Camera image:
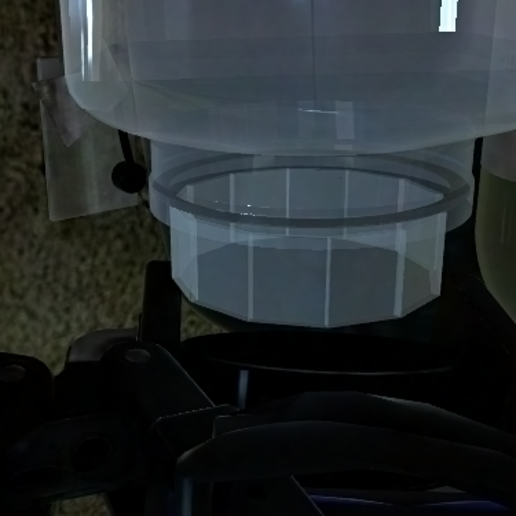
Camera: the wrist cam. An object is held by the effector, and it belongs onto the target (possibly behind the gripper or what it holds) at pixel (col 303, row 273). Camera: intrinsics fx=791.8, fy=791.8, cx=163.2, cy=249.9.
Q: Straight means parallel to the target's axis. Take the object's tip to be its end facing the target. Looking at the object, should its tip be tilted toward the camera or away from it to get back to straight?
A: toward
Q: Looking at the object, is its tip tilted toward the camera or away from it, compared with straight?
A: away
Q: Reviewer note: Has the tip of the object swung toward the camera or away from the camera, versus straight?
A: The tip has swung 17° away from the camera.
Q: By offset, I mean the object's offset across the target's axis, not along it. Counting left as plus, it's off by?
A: -3.5 mm
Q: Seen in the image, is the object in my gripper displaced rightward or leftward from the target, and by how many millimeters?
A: Rightward, 3.5 mm
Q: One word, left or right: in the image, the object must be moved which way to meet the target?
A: left
